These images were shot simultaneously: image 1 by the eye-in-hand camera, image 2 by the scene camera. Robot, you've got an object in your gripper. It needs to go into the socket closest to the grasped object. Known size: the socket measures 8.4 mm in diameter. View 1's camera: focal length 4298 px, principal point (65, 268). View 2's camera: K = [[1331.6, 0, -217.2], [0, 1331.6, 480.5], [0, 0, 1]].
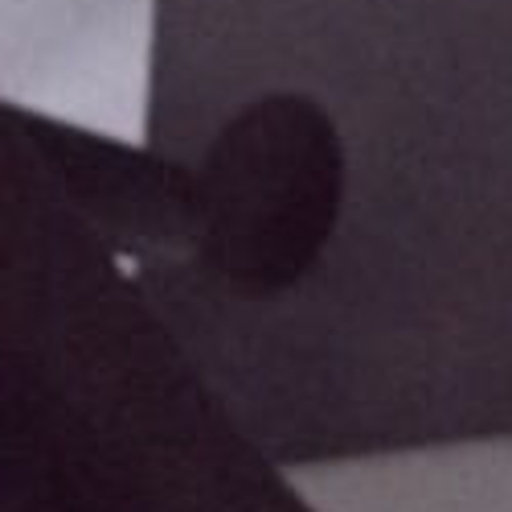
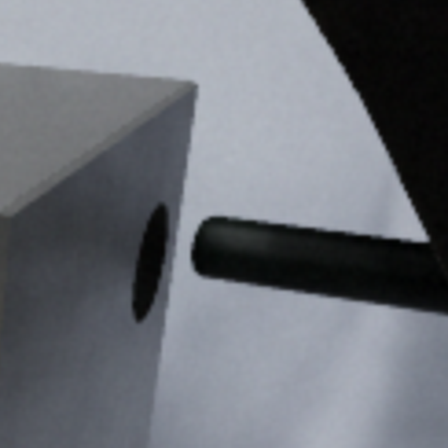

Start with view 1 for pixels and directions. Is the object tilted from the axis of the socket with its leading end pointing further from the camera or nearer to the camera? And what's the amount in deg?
1 deg further
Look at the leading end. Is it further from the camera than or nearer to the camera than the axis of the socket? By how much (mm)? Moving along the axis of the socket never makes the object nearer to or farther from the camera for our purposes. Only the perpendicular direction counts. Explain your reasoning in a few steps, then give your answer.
View 1: leading end at (182, 218), socket at (266, 197)
View 2: leading end at (195, 244), socket at (150, 263)
Let g be the gap along the axis, d the offset away from view 1's camera, and s the offset downward in view 1
s ≈ 1.8 mm
In view 1 it looks 2.9 mm out along the axis: 0.73 g + 0.68 d - 0.01 s = 2.9
In view 2 it looks 2.8 mm out along the axis: 0.98 g + 0.21 d + 0.01 s = 2.8
Solving: g = 2.5 mm, d = 1.6 mm
Answer: 1.6 mm further
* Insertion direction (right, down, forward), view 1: [0.73, 0.22, 0.65]
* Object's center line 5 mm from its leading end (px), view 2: (268, 255)
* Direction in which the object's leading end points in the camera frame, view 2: [-0.87, -0.22, 0.44]
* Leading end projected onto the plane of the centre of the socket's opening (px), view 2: (160, 239)
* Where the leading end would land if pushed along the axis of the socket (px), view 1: (226, 233)
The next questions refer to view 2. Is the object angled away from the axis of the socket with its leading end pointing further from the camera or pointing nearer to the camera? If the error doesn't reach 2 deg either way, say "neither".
neither
